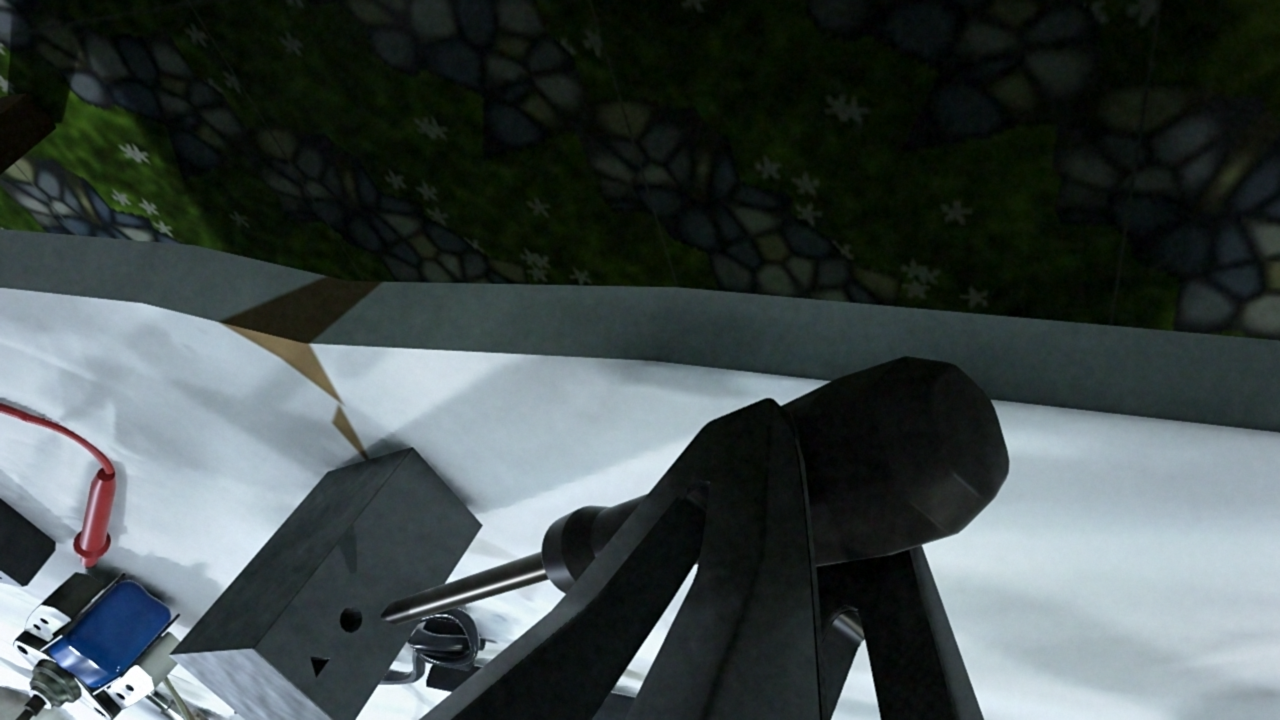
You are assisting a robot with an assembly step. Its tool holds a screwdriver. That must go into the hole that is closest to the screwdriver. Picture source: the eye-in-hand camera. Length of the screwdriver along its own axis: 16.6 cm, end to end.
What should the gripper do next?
Tilt the screwdriver's tail end 5° down in the image and 9° away from the camera, pivoting on its leading end. Move the screwdriver 2 mm towards the camera. Then push it straight in.
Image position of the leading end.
[384, 616]
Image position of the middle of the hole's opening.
[351, 619]
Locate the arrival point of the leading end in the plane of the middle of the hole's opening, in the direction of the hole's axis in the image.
[359, 619]
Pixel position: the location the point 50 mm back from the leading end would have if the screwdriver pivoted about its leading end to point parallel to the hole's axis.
[518, 602]
